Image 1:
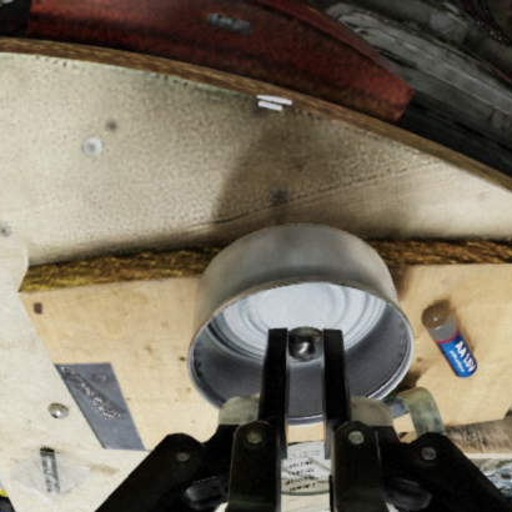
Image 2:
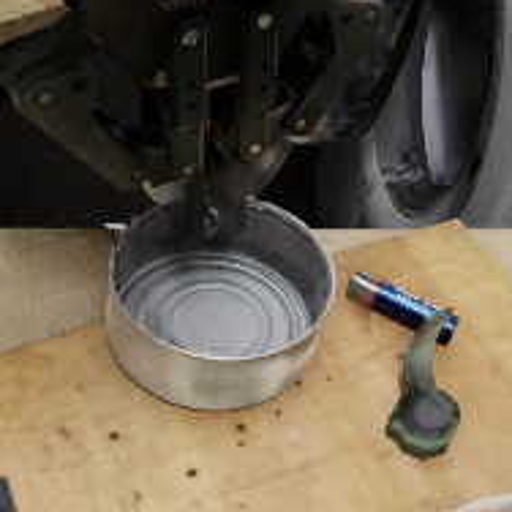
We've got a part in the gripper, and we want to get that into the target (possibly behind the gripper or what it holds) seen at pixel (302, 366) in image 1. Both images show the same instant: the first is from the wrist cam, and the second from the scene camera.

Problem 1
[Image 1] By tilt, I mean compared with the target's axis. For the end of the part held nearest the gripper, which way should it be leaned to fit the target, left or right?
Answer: right

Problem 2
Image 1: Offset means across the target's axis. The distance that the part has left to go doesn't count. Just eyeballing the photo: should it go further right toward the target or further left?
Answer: It should go further left.

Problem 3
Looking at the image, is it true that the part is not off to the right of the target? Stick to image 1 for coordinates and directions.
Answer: No

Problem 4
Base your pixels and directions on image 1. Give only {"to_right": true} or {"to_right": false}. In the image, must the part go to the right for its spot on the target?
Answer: {"to_right": false}

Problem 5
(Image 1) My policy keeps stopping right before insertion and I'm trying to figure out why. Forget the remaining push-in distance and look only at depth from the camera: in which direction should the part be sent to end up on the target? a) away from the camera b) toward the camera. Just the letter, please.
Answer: a

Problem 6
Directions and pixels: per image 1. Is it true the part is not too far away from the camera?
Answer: Yes
